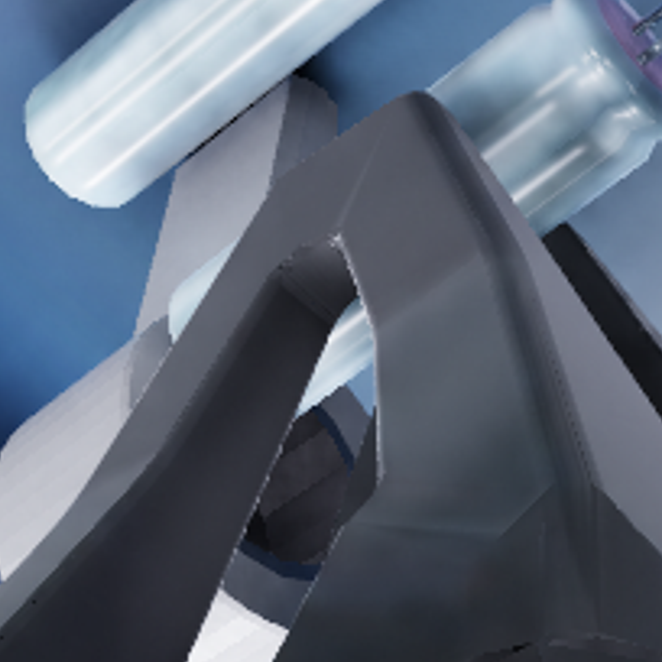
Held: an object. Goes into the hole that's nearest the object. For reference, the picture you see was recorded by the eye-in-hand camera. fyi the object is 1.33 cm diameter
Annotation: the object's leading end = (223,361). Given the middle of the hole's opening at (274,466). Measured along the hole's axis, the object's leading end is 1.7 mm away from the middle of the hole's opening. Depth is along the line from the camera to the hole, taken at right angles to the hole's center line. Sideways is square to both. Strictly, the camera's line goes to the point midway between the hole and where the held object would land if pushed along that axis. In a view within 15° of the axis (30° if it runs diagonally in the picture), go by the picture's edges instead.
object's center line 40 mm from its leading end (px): (632,49)
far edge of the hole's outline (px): (325,427)
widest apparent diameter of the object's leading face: 176 px
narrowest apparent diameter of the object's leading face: 74 px
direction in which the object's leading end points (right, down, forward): [-0.73, 0.56, 0.39]
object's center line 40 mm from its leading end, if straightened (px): (604,81)
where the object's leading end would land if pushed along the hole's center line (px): (209,372)
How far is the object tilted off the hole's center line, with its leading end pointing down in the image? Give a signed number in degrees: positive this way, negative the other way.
1
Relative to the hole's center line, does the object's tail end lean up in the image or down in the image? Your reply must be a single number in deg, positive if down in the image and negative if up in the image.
-1
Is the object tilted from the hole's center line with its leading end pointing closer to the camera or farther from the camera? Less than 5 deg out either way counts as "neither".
closer
